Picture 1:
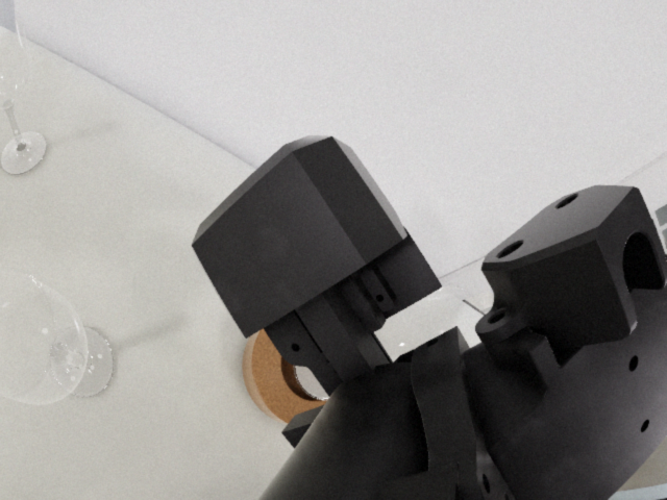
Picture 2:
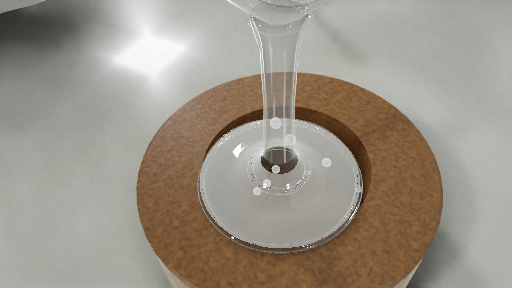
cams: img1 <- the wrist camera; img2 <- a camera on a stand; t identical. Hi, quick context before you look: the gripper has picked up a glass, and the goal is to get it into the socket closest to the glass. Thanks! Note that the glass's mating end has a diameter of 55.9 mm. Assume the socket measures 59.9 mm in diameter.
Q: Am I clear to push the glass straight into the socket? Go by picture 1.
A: Not yet. Move the glass 3 mm up in the image and 7 mm closer to the camera. Then guide it straight in.
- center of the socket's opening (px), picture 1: (315, 365)
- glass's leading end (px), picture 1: (324, 366)
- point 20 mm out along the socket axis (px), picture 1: (327, 362)
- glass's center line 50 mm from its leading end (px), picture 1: (358, 359)
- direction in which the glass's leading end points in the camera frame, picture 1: [-0.49, 0.40, 0.77]
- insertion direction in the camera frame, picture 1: [-0.50, 0.39, 0.77]
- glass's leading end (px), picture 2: (279, 179)
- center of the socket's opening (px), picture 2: (285, 163)
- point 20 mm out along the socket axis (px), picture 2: (285, 123)
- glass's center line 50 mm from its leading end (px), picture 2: (278, 60)
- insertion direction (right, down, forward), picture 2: [0.05, 0.67, 0.74]
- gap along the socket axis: 0 mm
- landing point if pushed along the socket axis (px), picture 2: (279, 180)
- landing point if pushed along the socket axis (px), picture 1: (324, 366)
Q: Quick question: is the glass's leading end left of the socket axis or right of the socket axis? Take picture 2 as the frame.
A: left
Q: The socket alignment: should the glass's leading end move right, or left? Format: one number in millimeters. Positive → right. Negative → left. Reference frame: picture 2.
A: 2
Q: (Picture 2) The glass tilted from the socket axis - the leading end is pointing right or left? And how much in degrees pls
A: 0 degrees
